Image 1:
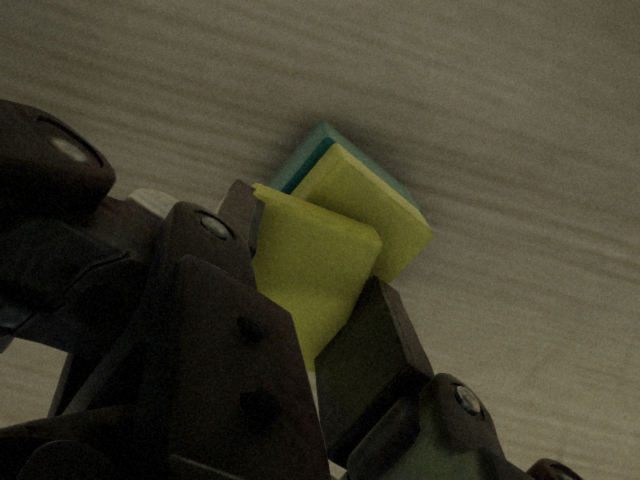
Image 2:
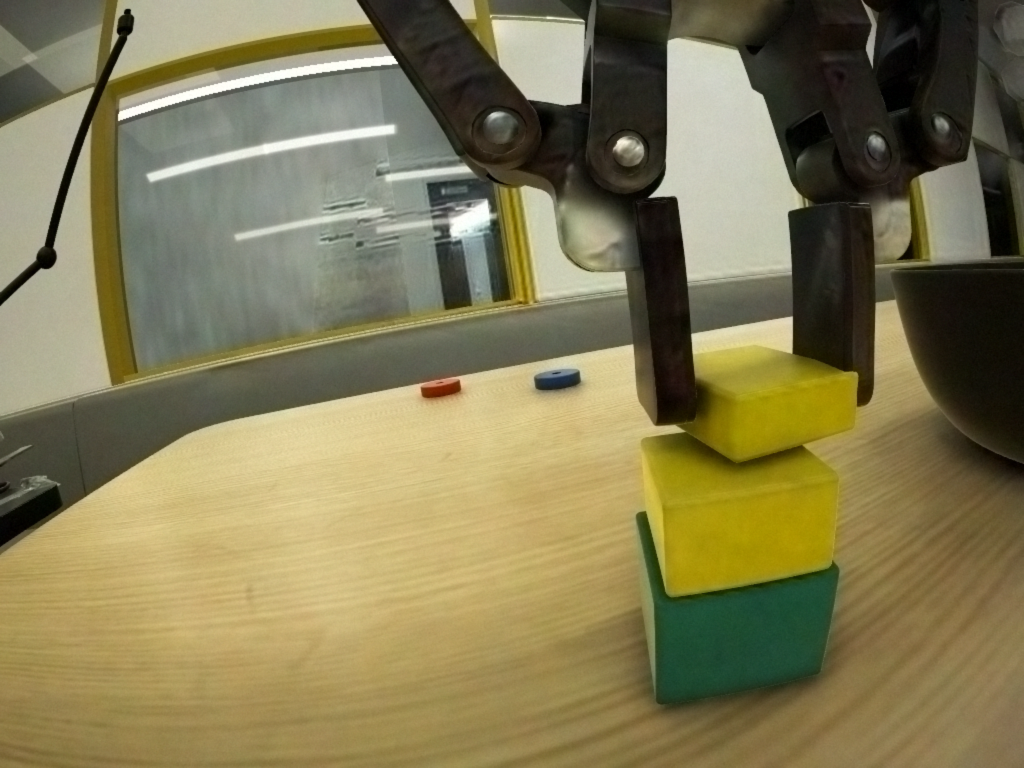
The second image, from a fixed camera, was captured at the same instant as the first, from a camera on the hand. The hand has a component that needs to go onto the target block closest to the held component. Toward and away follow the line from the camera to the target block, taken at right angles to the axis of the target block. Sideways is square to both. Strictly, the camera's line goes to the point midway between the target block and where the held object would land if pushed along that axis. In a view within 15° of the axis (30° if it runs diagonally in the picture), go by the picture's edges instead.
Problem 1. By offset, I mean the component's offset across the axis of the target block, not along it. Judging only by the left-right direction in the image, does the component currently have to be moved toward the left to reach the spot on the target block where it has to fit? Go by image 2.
Yes
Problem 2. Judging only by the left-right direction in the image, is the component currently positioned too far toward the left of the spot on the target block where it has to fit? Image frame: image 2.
No
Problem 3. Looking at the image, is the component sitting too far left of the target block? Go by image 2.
No
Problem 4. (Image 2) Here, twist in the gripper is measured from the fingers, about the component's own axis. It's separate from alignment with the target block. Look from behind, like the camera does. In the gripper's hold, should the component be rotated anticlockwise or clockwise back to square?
It should be rotated clockwise by 15 degrees.
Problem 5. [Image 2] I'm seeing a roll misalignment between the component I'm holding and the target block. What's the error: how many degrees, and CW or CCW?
17° CCW
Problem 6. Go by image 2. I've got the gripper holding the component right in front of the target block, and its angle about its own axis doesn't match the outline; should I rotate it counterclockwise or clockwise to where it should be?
Rotate it 17° clockwise.
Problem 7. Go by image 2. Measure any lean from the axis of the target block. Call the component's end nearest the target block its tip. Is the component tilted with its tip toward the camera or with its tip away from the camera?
It's tilted 3° with its tip away from the camera.
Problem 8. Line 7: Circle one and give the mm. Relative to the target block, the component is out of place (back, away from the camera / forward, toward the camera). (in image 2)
Back, away from the camera, 11.7 mm
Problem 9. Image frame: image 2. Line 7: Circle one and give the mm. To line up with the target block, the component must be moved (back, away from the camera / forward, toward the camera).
Forward, toward the camera, 11.7 mm
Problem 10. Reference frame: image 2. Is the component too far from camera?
Yes
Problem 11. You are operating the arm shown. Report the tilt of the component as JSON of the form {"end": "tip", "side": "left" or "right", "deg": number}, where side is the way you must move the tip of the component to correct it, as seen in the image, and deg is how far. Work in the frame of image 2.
{"end": "tip", "side": "right", "deg": 3}
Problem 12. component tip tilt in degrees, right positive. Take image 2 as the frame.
-3
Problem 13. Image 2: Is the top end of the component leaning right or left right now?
Right
